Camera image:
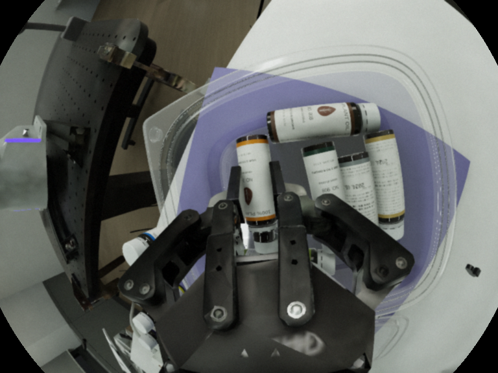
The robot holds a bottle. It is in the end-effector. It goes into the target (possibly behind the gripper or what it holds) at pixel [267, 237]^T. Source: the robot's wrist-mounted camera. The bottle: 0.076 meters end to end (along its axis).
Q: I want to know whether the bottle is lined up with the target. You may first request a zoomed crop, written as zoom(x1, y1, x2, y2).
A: zoom(200, 140, 320, 260)
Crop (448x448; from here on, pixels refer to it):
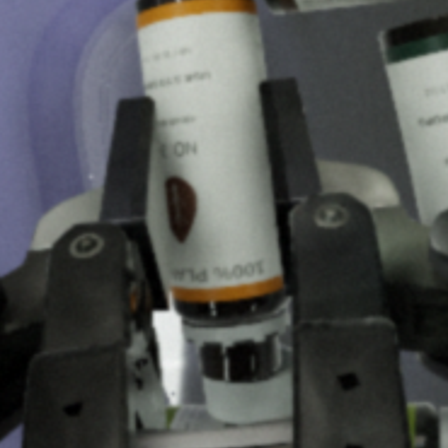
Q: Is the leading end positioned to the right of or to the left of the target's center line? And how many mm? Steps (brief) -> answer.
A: Leading end at (240, 368), target at (252, 362)
Gap along the axis ≈ 1.3 mm
Pushed straight in, it lands at (241, 373)
Its miss has a component of 12.6 px left
Scale that way ≈ 4.85 px/mm
Offset = 12.6 / 4.85 = 2.6 mm
=> left, 2.6 mm
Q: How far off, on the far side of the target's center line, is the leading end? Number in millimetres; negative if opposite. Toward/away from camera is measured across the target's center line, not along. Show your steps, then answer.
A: Leading end at (240, 368), target at (252, 362)
Gap along the axis ≈ 1.3 mm
Pushed straight in, it lands at (241, 373)
Its miss has a component of 10.6 px to the near side
Scale that way ≈ 1.83 px/mm
Offset = 10.6 / 1.83 = 5.8 mm
=> -5.8
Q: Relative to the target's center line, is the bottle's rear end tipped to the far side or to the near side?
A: far side
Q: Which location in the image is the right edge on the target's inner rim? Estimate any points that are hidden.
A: (295, 357)
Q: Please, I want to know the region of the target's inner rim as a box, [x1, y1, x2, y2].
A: [210, 346, 294, 379]
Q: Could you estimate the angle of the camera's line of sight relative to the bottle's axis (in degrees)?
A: 72 deg
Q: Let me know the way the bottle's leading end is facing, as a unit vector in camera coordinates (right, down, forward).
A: [0.13, 0.99, 0.03]
